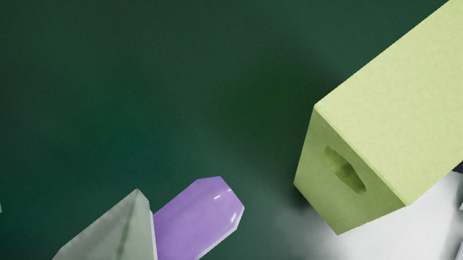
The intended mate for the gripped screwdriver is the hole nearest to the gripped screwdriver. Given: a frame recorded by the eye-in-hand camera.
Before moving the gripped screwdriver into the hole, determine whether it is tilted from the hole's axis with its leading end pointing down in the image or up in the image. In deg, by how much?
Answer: Up, 1 degree

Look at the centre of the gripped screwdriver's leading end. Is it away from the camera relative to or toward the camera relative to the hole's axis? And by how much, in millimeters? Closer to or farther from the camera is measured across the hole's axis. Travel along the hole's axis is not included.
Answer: Toward, 6.5 mm

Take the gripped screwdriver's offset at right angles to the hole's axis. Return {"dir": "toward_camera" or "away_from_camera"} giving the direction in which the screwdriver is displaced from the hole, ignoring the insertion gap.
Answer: {"dir": "toward_camera"}

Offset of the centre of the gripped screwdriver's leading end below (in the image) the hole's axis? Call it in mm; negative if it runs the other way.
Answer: -13.4

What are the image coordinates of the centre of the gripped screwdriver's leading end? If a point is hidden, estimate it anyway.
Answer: (232, 192)

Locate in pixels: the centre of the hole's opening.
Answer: (342, 169)

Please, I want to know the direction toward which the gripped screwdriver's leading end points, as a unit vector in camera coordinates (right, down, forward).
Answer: [0.78, -0.61, 0.14]

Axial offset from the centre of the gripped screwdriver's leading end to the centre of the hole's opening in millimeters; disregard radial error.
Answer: 27.8 mm

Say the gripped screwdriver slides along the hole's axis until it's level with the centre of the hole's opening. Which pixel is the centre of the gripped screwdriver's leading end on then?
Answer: (315, 127)

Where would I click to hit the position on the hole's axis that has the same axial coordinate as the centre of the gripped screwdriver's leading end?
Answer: (263, 233)
